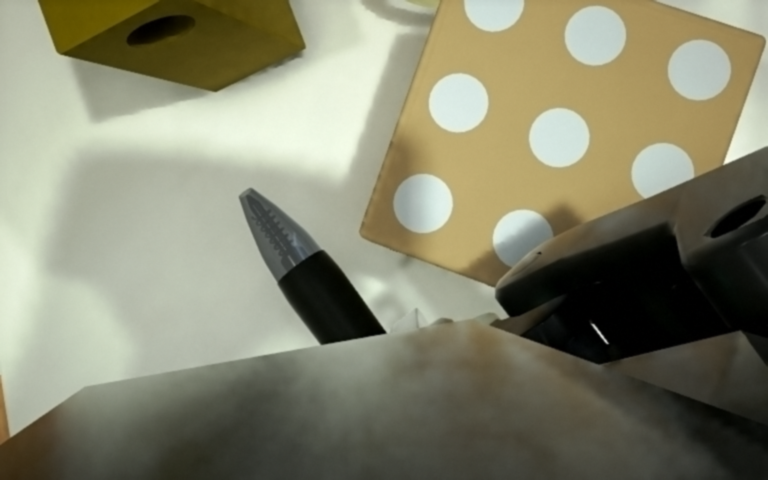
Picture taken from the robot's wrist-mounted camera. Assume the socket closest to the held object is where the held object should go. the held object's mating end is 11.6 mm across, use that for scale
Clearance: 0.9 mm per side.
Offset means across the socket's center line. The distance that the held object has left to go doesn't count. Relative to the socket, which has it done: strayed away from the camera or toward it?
away

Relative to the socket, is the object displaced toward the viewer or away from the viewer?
Away from the viewer

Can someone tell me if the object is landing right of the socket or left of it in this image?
It's landing right of it.

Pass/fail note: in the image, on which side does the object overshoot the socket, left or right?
Right

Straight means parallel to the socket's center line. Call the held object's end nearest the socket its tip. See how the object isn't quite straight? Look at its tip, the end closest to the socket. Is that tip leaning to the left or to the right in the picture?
Left

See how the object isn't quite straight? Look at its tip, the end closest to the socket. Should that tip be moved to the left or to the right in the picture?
Right

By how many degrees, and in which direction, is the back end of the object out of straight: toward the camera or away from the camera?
6°, toward the camera

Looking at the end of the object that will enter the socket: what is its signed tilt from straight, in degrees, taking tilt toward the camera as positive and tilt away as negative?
-6°
